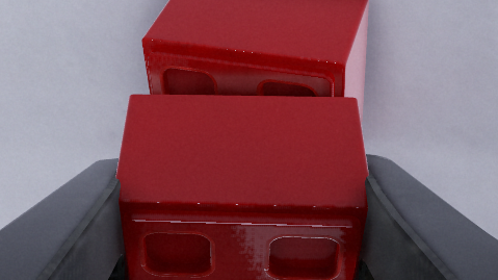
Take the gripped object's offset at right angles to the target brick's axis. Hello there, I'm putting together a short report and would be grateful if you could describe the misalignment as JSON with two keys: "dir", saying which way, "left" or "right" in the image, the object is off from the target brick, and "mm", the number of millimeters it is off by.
{"dir": "right", "mm": 2.1}
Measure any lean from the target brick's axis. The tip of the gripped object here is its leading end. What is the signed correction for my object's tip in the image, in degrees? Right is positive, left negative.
17°
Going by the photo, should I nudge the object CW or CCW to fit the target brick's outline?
Nudge it 4° CCW.
